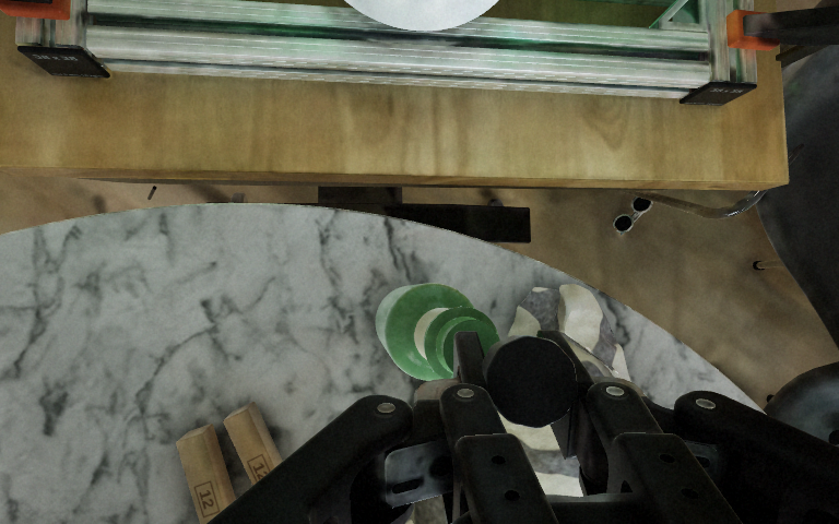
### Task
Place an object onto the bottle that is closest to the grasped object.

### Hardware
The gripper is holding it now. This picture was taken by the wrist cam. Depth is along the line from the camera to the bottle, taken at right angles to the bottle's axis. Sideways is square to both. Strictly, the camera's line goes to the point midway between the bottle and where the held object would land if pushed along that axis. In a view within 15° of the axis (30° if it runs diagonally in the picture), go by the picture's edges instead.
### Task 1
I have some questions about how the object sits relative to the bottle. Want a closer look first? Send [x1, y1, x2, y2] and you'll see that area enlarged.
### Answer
[400, 290, 590, 480]
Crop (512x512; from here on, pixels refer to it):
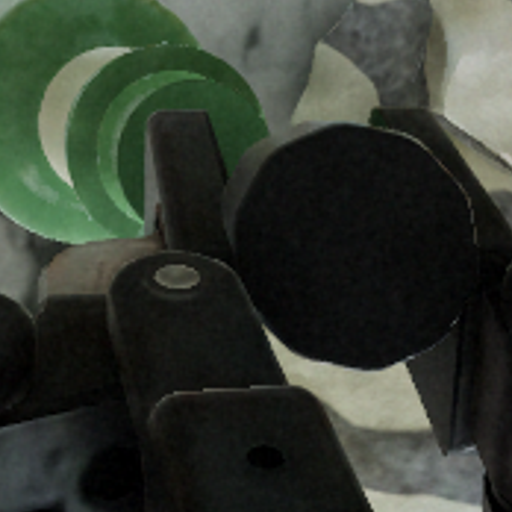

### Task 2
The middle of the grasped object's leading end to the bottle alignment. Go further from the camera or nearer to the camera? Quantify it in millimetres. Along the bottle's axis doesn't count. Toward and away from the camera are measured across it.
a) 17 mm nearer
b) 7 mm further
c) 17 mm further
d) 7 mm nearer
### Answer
d

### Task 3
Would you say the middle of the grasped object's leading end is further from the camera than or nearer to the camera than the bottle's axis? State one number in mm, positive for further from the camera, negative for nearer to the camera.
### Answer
7

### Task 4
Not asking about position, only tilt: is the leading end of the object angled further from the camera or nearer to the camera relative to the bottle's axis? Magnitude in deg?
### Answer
8 degrees further
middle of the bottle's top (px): [196, 159]
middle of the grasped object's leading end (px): [325, 232]
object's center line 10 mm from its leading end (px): [345, 243]
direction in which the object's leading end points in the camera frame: [0.01, 0.11, 0.99]
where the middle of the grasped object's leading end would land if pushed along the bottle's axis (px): [240, 190]
